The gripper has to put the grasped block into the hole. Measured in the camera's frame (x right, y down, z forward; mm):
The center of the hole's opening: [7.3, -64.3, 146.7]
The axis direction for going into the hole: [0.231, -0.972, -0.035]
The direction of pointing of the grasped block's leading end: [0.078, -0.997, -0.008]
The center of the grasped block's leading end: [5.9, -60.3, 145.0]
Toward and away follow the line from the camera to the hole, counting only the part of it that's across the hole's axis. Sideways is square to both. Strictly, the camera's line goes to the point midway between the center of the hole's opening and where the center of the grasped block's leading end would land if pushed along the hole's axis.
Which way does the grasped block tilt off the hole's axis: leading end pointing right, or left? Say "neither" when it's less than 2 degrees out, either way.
left
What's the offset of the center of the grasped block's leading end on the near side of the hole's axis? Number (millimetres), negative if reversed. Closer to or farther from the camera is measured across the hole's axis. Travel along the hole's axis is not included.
2
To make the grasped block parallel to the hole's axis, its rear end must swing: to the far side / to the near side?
far side
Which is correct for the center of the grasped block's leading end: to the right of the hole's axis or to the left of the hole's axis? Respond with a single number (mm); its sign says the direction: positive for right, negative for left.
-1
